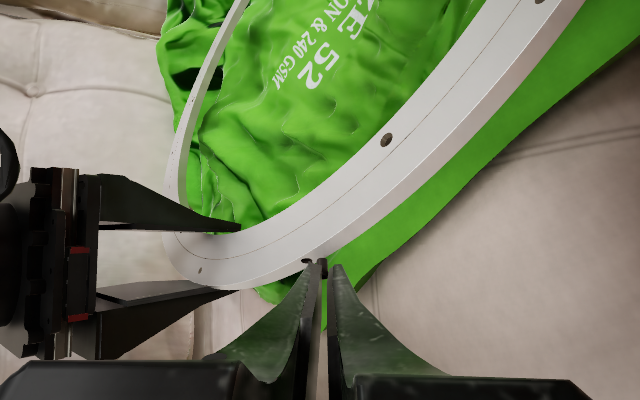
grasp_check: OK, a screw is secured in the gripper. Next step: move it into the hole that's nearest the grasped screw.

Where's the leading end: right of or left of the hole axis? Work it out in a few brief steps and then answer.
Leading end at (322, 260), hole at (306, 260)
Gap along the axis ≈ 1.8 mm
Pushed straight in, it lands at (321, 256)
Its miss has a component of 15.2 px right
Scale that way ≈ 2.61 px/mm
Offset = 15.2 / 2.61 = 5.8 mm
Final answer: right
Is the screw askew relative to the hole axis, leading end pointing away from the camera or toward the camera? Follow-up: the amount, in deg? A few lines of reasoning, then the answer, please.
If it were straight, the screw would be seen about 62° from end-on
It's seen about 57° from end-on
Its back end leans 62 - 57 = 5° toward the camera, so its leading end points away from the camera
Final answer: 5° away
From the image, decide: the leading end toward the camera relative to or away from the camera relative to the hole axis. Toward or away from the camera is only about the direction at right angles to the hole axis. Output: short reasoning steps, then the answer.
Leading end at (322, 260), hole at (306, 260)
Gap along the axis ≈ 1.8 mm
Pushed straight in, it lands at (321, 256)
Its miss has a component of 4.4 px toward the camera
Scale that way ≈ 1.24 px/mm
Offset = 4.4 / 1.24 = 3.5 mm
Final answer: toward
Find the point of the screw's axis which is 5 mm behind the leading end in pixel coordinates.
(322, 272)
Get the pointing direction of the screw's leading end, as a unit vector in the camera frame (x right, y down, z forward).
[-0.02, -0.75, 0.67]
